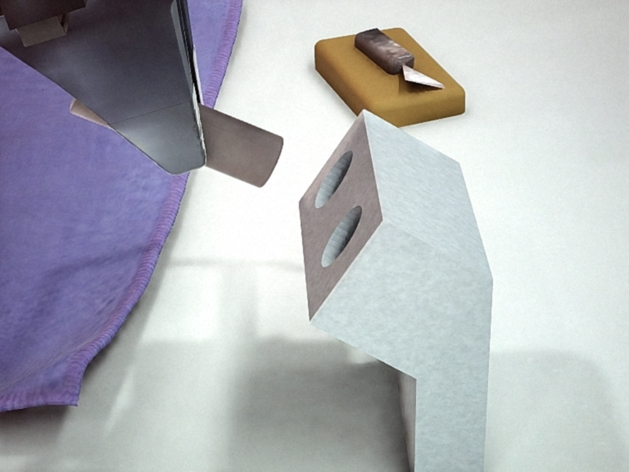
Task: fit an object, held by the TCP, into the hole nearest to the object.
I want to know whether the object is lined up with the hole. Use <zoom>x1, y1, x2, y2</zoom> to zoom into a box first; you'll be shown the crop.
<zoom>180, 50, 390, 260</zoom>
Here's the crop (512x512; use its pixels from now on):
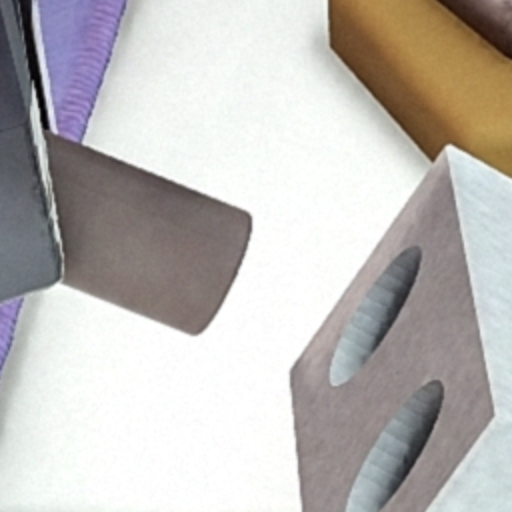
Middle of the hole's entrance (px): [375, 315]
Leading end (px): [225, 276]
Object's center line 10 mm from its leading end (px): [145, 244]
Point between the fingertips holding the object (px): [7, 245]
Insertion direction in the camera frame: [0.84, 0.45, 0.29]
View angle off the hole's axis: 73°

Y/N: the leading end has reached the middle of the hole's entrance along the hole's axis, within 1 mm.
No
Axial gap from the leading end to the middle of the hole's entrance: 18 mm
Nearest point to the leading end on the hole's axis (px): [241, 242]
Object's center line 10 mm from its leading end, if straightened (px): [150, 235]
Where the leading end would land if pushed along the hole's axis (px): [358, 349]

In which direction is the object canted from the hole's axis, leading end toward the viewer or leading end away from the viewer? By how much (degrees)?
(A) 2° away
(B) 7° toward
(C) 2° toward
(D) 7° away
C

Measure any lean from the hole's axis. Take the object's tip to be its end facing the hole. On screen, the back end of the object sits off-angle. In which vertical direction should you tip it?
Up
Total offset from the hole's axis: 4 mm
